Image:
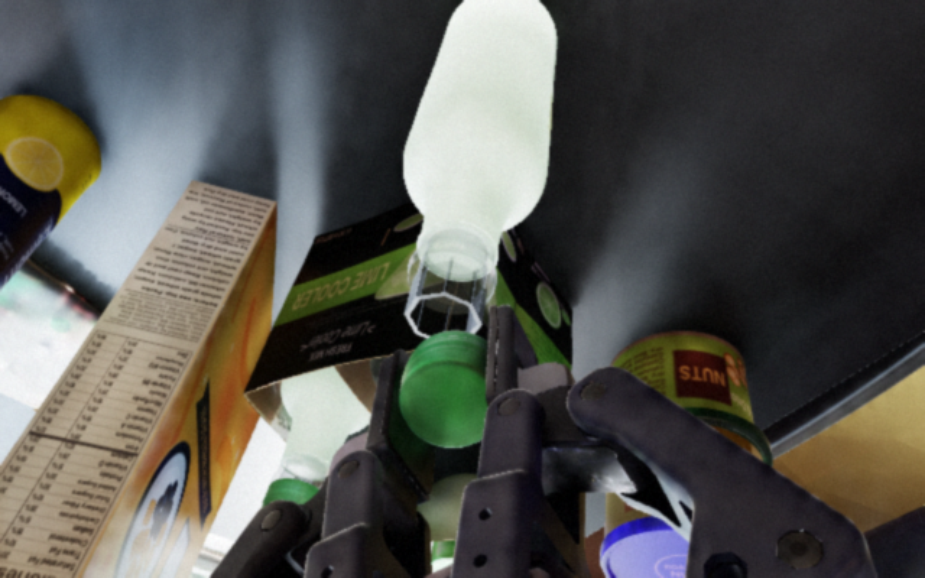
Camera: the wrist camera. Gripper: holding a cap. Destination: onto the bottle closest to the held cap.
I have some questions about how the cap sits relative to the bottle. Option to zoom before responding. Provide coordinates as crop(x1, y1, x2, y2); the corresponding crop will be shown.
crop(290, 190, 550, 450)
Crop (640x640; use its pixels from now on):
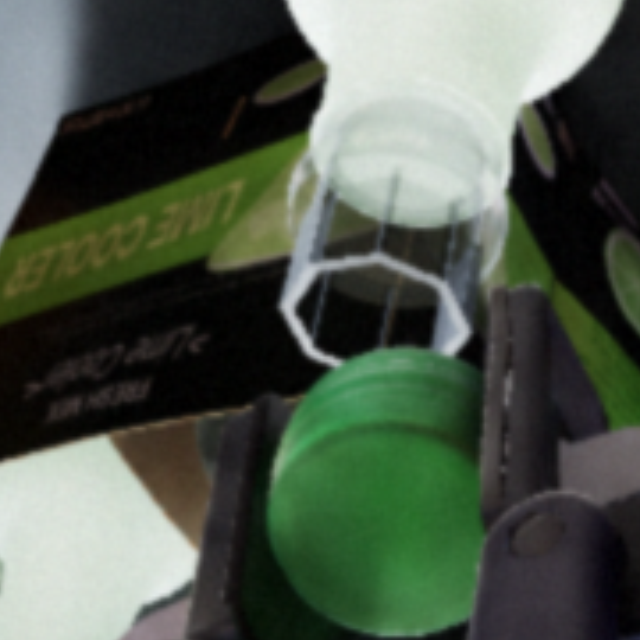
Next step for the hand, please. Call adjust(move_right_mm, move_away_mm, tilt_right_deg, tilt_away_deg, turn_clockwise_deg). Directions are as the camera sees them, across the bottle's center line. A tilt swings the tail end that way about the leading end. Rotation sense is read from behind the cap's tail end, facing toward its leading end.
adjust(-6.3, -4.4, 1, 27, 0)
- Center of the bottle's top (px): (374, 320)
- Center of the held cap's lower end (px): (408, 452)
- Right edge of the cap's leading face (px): (527, 477)
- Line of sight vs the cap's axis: 26.1 deg
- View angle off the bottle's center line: 48.9 deg
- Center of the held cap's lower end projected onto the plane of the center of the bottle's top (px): (425, 356)
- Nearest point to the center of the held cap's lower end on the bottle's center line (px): (354, 415)
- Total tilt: 26.7 deg
